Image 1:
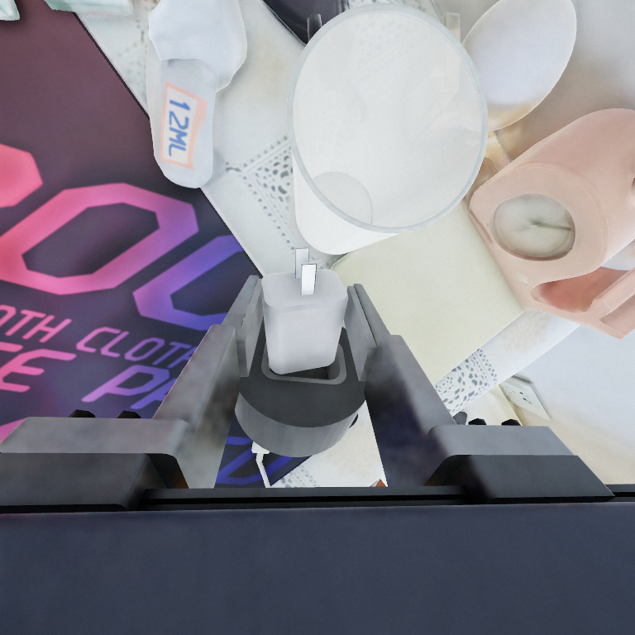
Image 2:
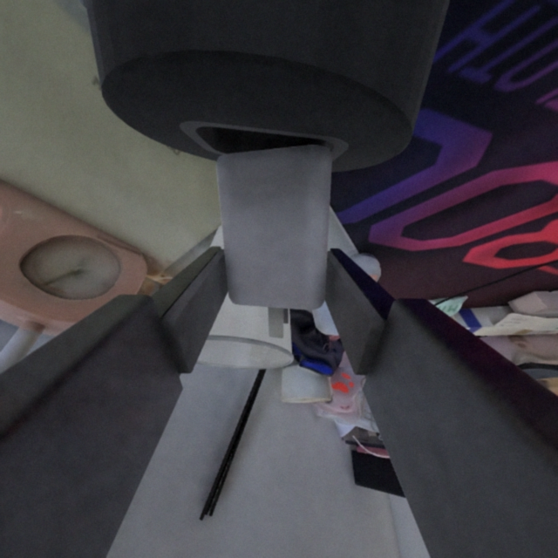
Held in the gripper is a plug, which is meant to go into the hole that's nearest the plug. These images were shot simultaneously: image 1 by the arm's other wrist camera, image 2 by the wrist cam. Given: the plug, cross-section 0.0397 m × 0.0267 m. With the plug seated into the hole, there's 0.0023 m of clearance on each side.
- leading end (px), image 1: (300, 354)
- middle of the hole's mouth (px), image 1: (305, 357)
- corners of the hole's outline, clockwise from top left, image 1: (272, 335), (336, 342), (341, 380), (266, 374)
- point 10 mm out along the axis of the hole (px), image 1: (307, 346)
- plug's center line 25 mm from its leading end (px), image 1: (302, 327)
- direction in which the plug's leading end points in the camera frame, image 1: [-0.08, 0.70, 0.71]
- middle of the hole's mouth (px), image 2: (267, 148)
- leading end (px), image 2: (275, 159)
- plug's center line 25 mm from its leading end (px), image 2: (277, 229)
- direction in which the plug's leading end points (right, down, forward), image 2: [-0.02, -0.96, -0.28]
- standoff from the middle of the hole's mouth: 3.1 mm
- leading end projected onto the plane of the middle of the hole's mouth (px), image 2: (276, 149)
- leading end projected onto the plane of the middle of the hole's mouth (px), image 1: (299, 357)
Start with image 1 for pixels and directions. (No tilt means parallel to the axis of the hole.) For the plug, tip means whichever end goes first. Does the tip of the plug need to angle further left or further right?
Further left
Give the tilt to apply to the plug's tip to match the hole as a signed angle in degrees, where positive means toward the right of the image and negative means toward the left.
-5°
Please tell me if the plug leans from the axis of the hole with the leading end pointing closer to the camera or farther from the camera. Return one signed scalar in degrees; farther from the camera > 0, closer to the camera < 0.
6
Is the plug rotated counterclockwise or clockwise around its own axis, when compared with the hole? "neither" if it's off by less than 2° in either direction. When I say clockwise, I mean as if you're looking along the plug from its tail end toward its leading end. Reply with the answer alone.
counterclockwise
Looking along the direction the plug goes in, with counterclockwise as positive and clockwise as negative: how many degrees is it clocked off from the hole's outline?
13°
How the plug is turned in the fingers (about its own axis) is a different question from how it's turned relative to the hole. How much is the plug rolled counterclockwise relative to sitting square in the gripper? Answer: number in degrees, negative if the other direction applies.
13
